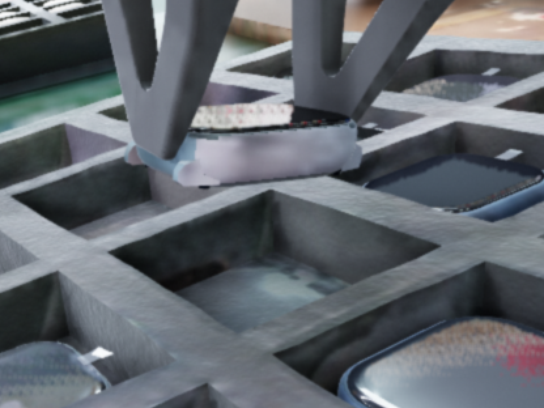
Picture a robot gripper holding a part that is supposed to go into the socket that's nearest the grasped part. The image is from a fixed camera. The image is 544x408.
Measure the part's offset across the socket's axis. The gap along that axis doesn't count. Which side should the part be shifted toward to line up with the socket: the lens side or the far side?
the far side

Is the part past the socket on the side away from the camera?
No

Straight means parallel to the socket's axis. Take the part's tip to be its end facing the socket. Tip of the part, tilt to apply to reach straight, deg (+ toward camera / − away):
-8°

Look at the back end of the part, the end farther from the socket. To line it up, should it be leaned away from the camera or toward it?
Toward it

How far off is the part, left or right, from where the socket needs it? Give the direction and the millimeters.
3.4 mm left

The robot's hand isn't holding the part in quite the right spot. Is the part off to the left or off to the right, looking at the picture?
It's off to the left.

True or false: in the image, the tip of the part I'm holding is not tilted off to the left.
False

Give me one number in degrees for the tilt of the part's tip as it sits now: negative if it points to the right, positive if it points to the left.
+9°

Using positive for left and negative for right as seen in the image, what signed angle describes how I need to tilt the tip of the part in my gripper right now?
-9°
